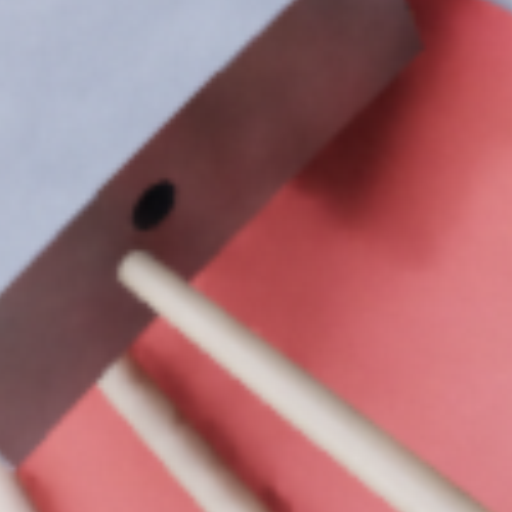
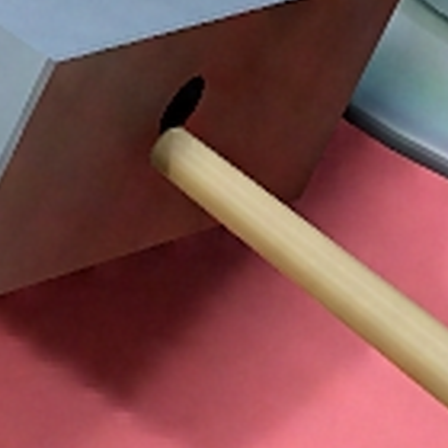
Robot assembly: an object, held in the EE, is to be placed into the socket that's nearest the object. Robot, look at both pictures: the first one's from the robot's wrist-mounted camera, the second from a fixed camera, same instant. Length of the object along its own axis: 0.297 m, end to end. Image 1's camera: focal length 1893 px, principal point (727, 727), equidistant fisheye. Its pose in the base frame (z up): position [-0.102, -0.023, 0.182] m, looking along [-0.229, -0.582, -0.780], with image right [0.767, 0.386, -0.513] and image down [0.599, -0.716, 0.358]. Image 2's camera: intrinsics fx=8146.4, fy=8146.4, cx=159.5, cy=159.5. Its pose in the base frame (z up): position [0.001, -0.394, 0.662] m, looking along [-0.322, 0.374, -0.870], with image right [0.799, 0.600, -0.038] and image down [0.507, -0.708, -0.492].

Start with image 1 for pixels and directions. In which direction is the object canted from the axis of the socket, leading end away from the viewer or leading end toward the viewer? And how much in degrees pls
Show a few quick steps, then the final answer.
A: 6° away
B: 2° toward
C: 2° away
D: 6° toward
Leading end at (130, 263)
30 mm back along its center line: (323, 415)
If it were straight, that would be at (310, 411)
The difference has a component of 13.5 px away from the viewer
At about 4.47 px/mm, that's 13.5 / 4.47 = 3.0 mm
Its back end leans asin(3.0 / 30) = 6° that way, so its leading end points toward the viewer
So: D

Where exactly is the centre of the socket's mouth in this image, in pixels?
(154, 205)

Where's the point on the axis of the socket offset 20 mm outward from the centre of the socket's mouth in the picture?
(272, 298)

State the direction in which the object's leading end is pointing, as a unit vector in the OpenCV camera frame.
[-0.78, -0.61, 0.12]

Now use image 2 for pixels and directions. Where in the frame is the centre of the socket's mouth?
(181, 106)

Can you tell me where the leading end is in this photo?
(161, 142)

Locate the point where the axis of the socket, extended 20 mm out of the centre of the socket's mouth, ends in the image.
(362, 225)

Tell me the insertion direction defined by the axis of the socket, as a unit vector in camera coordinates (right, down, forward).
[-0.79, -0.52, 0.33]

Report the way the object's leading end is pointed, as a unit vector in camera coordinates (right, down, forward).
[-0.76, -0.60, 0.27]

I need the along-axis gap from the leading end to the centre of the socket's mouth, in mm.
2.2

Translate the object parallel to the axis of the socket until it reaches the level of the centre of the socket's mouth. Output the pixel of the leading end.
(141, 129)

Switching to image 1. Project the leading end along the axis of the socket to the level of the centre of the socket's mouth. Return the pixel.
(117, 253)

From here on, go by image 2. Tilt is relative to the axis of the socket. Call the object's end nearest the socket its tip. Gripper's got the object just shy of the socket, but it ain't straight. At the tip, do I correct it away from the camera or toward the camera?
Away

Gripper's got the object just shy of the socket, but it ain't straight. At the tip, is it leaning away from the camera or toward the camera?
Toward
